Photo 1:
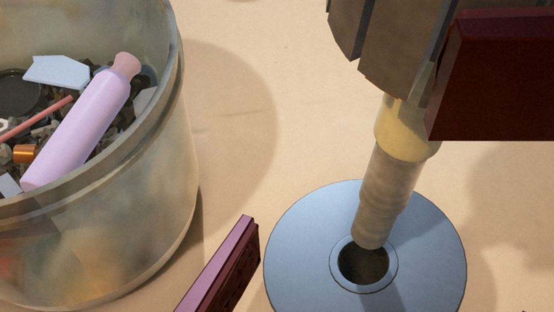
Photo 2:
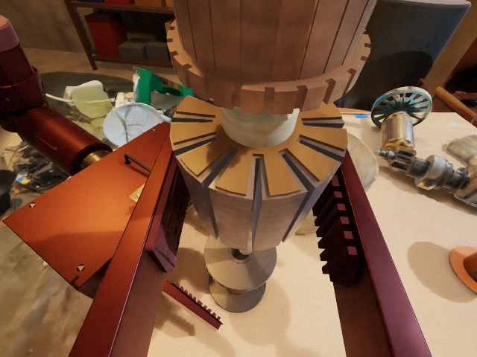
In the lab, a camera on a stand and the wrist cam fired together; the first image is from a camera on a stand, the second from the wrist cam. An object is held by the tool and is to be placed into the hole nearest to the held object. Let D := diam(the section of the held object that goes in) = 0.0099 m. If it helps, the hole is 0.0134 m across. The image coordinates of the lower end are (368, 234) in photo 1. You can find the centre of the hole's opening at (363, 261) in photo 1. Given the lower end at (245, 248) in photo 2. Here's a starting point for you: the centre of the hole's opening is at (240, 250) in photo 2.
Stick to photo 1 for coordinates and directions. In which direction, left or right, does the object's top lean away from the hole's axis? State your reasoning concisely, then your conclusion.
Lower end at (368, 234)
50 mm back along its center line: (413, 119)
If it were straight, that would be at (368, 116)
The difference has a component of 44.8 px right
At about 4.78 px/mm, that's 44.8 / 4.78 = 9.4 mm
Its top leans asin(9.4 / 50) = 11° that way, so its lower end points left
Answer: right
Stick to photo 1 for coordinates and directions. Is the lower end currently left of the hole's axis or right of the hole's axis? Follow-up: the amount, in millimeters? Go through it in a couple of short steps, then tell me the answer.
Lower end at (368, 234), hole at (363, 261)
Gap along the axis ≈ 8.9 mm
Pushed straight in, it lands at (368, 250)
Its miss has a component of 5.1 px right
Scale that way ≈ 3.68 px/mm
Offset = 5.1 / 3.68 = 1.4 mm
Answer: 1.4 mm right
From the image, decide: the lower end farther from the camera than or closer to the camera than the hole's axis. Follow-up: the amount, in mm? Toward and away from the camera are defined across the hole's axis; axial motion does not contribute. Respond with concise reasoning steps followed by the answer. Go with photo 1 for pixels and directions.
Photo 1: lower end at (368, 234), hole at (363, 261)
Photo 2: lower end at (245, 248), hole at (240, 250)
Let g be the gap along the axis, d the offset away from photo 1's camera, and s the offset to the right in photo 1
s ≈ 1.4 mm
In photo 1 it looks 7.1 mm out along the axis: 0.46 g + 0.89 d - 0.01 s = 7.1
In photo 2 it looks 3.2 mm across the axis (right is positive): 1.0 d - 0.09 s = 3.2
Solving: g = 9.0 mm, d = 3.3 mm
Answer: 3.3 mm farther
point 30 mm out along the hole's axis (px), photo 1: (362, 203)
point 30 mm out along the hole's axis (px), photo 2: (242, 230)
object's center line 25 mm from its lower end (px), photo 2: (246, 237)
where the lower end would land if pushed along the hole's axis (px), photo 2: (244, 253)
